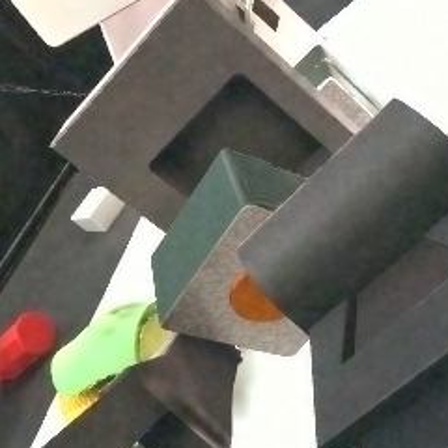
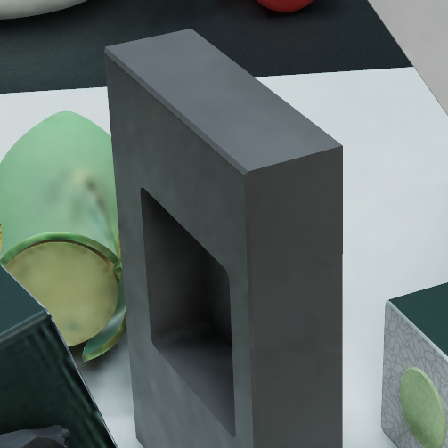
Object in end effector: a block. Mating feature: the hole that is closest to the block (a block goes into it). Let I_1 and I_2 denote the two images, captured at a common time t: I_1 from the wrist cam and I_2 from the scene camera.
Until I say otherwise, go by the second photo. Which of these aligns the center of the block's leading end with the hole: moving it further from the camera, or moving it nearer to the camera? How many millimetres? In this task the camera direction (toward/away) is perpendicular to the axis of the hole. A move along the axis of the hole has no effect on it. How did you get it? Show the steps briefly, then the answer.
The second photo: leading end at (62, 355), hole at (187, 310)
The first photo: leading end at (247, 224), hole at (241, 162)
Let g be the gap along the axis, d the offset away from the second photo's camera, and s the offset downward in the second photo
s ≈ 1.0 mm
In the second photo it looks 24.7 mm out along the axis: 0.94 g + 0.34 d = 24.7
In the first photo it looks 15.1 mm out along the axis: 0.44 g + 0.88 d + 0.18 s = 15.1
Solving: g = 24.6 mm, d = 4.7 mm
Answer: 4.7 mm nearer
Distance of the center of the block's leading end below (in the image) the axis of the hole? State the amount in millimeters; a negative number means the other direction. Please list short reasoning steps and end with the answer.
Leading end at (62, 355), hole at (187, 310)
Gap along the axis ≈ 24.5 mm
Pushed straight in, it lands at (180, 317)
Its miss has a component of 5.2 px toward the bottom of the picture
Scale that way ≈ 5.1 px/mm
Offset = 5.2 / 5.1 = 1.0 mm
Answer: 1.0
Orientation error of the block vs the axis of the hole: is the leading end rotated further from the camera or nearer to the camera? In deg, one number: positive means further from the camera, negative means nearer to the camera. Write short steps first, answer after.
If it were straight, the block would be seen about 75° from end-on
It's seen about 83° from end-on
Its back end leans 83 - 75 = 8° further from the camera, so its leading end points nearer to the camera
Answer: -8
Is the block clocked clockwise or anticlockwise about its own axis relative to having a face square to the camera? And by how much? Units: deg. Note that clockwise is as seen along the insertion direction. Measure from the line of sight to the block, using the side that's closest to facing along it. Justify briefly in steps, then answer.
Across its leading end, its midline runs from (21, 276) to (100, 430)
Square to the camera, that would run from (12, 272) to (111, 438)
So it's rolled about 26° clockwise
Answer: 26° clockwise
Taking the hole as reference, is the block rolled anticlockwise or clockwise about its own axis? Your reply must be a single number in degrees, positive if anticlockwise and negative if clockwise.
12
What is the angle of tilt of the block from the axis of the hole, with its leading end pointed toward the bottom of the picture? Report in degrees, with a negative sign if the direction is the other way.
-13
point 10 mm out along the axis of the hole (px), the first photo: (242, 179)
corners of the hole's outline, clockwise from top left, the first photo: (237, 70), (338, 158), (244, 243), (145, 166)
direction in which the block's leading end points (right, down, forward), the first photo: [-0.19, -0.52, 0.83]
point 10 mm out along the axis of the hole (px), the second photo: (139, 325)
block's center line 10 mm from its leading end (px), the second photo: (14, 383)
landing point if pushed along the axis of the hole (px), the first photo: (242, 177)
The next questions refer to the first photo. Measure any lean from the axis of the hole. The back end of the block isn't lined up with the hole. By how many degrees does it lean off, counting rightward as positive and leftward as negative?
+11°
